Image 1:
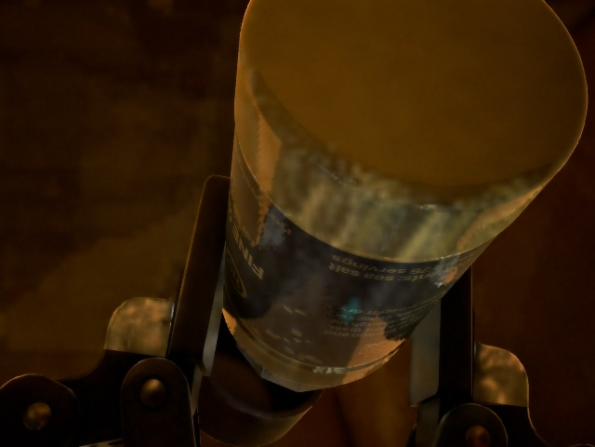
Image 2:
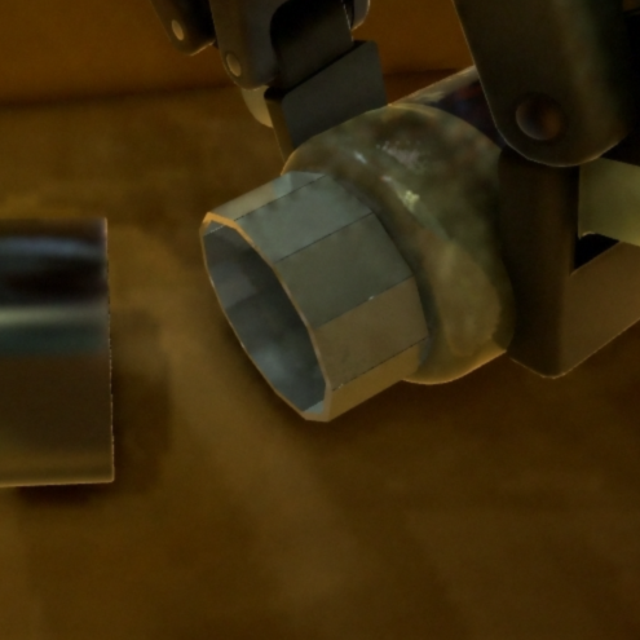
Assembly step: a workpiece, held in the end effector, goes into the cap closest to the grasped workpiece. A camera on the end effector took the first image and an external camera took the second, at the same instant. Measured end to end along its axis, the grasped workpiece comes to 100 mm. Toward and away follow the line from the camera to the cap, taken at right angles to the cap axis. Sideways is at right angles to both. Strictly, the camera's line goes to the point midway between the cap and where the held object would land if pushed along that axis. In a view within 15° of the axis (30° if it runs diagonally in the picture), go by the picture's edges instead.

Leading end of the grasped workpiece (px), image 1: (304, 319)
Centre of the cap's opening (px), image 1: (262, 348)
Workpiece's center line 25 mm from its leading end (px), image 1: (319, 282)
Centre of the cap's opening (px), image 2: (110, 344)
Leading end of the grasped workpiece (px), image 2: (257, 317)
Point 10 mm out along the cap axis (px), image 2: (168, 342)
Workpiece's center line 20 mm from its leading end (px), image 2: (357, 264)
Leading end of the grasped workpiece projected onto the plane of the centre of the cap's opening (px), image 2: (109, 322)
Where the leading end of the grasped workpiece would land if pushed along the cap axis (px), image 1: (266, 366)

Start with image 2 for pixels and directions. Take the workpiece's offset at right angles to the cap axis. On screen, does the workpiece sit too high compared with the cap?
Yes

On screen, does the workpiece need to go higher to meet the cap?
No

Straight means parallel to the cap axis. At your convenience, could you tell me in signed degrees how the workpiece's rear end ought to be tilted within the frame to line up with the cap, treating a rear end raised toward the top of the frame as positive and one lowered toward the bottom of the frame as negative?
-25°

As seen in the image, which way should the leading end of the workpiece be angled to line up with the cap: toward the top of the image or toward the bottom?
top

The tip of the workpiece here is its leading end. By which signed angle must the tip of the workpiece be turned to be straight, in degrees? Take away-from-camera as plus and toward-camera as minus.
+3°

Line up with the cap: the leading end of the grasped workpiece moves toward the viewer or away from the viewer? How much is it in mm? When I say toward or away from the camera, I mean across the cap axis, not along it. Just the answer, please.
Away, 4.8 mm

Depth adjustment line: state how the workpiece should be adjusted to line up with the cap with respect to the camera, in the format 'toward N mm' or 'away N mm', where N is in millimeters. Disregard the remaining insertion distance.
away 4.8 mm
